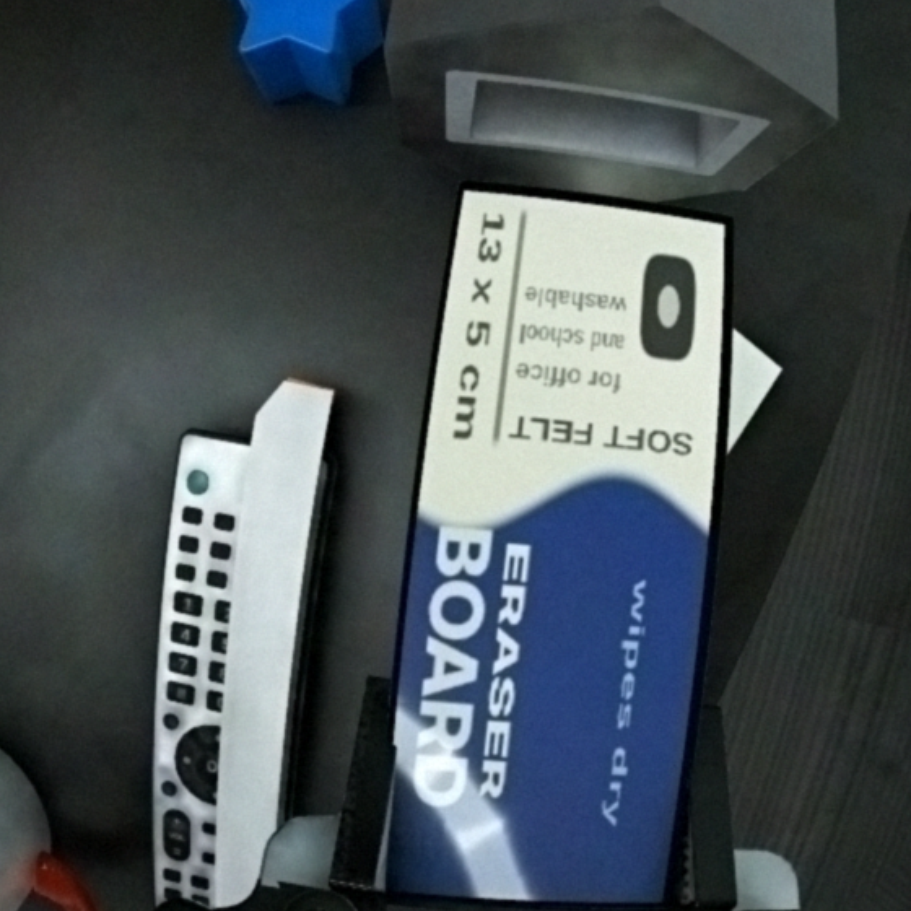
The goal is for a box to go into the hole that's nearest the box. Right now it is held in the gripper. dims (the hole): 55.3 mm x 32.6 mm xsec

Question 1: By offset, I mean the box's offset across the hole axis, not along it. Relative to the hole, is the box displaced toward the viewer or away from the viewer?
Toward the viewer
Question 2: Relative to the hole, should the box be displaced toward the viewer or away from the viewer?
Away from the viewer
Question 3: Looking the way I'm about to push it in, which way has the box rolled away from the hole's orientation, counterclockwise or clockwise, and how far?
Counterclockwise, 4°.
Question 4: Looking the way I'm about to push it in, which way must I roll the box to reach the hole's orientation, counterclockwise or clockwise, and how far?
Clockwise, 4°.
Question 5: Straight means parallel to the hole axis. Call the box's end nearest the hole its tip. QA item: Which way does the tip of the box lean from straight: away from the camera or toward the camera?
The tip leans 12° away from the camera.
